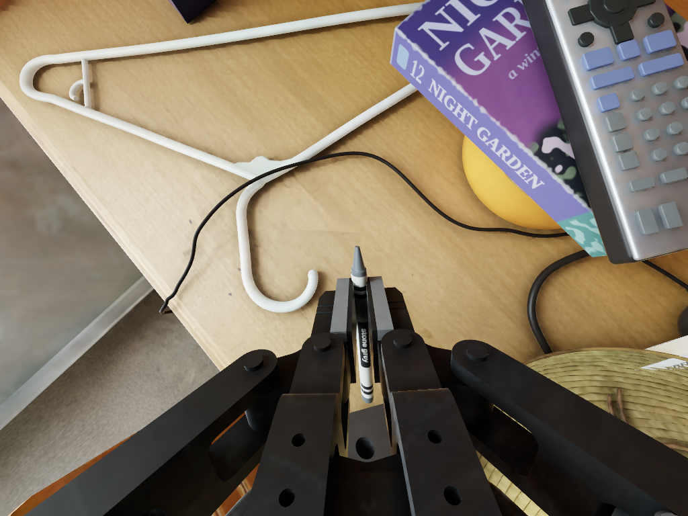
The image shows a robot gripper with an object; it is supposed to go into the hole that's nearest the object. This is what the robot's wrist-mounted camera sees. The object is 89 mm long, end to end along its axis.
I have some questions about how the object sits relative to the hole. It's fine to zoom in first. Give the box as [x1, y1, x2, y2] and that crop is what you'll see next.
[270, 320, 420, 470]
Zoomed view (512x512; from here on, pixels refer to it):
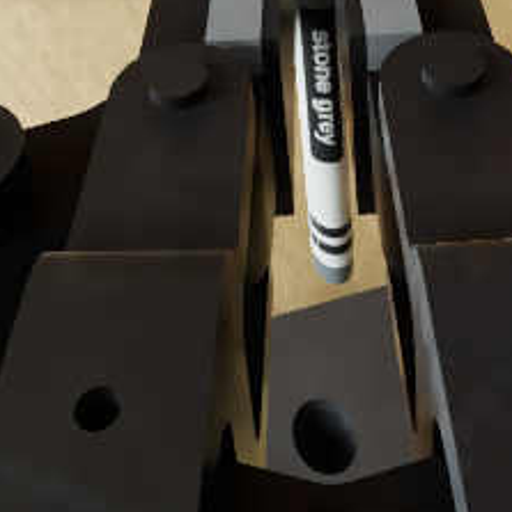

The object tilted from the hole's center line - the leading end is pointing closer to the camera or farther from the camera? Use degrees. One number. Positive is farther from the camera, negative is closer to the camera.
6.3

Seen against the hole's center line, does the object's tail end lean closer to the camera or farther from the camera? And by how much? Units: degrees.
closer, 6.3°

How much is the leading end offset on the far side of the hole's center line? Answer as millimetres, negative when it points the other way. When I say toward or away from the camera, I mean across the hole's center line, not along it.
9.3
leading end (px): [333, 265]
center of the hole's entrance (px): [324, 435]
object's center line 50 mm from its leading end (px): [315, 15]
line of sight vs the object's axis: 36.2°
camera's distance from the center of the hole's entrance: 18.3 cm
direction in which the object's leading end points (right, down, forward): [0.09, 0.88, 0.47]
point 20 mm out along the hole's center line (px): [316, 342]

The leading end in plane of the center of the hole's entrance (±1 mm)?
no
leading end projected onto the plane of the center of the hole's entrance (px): [342, 378]
